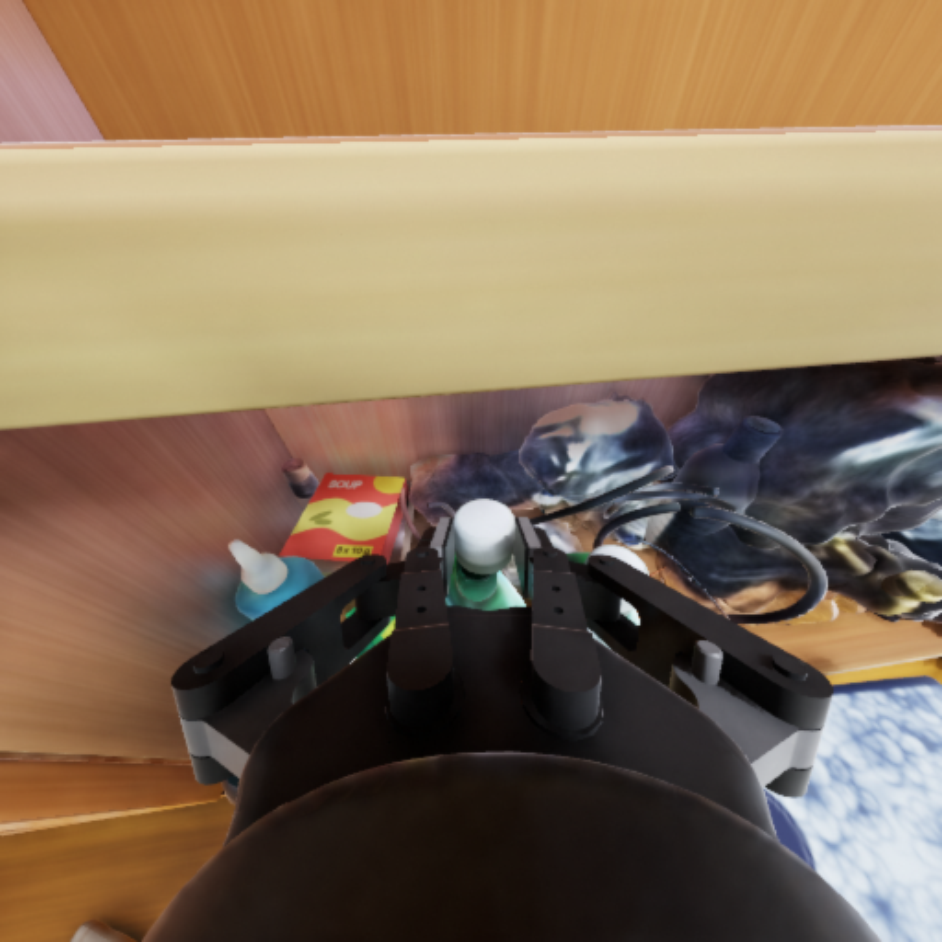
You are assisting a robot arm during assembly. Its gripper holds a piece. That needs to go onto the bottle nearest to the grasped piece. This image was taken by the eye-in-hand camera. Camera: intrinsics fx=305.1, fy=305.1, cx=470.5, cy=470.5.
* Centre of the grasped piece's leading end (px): (483, 549)
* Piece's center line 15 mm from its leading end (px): (484, 530)
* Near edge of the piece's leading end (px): (484, 574)
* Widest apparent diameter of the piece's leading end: 58 px
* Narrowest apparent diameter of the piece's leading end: 47 px
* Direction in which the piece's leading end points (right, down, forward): [0.02, 0.79, 0.61]
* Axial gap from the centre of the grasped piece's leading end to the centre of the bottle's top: 2.2 mm
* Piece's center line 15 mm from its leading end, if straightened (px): (484, 533)
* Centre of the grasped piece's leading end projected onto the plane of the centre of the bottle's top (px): (483, 551)
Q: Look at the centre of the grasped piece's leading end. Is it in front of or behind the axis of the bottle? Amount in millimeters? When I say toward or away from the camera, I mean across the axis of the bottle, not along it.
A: 7.1 mm behind
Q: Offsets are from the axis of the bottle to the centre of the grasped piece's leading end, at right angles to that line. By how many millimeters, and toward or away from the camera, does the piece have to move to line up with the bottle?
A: 7.1 mm toward the camera.
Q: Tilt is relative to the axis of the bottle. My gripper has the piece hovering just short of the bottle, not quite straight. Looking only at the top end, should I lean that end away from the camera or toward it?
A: Toward the camera.
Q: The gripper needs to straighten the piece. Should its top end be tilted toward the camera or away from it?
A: toward
